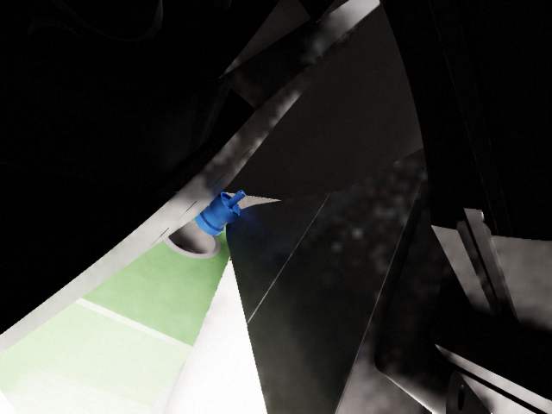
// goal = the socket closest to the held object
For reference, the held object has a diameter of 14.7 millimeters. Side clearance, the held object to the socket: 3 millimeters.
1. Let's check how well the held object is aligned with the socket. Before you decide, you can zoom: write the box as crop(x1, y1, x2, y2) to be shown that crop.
crop(140, 160, 270, 290)
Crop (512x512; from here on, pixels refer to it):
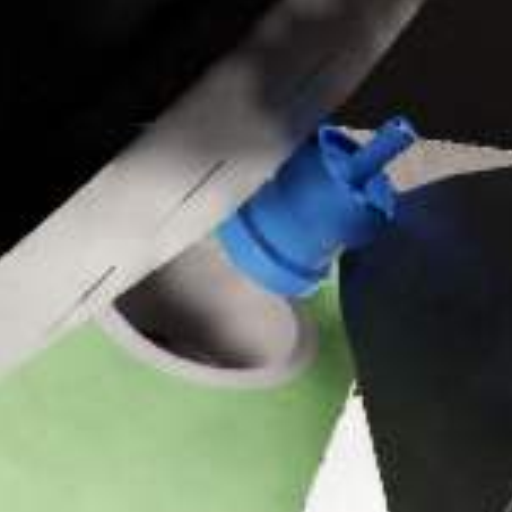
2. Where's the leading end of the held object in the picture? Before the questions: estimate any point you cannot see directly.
[265, 249]
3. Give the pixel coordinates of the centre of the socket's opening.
[209, 301]
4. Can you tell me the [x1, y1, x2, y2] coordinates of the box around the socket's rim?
[105, 241, 297, 370]
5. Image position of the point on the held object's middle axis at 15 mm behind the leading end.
[359, 168]
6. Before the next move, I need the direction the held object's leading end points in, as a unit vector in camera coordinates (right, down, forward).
[-0.77, 0.62, 0.15]
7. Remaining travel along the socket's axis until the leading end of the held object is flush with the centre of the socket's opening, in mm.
6 mm
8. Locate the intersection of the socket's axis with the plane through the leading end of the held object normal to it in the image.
[233, 262]
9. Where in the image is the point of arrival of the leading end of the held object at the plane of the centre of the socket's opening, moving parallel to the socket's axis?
[242, 286]
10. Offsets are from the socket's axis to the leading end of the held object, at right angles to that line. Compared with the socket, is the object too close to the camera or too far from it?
Too far
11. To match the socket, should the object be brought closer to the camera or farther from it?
Closer
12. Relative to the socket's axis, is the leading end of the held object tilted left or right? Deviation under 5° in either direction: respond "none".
left
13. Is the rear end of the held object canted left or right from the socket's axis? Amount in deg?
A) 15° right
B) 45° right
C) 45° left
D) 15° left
A
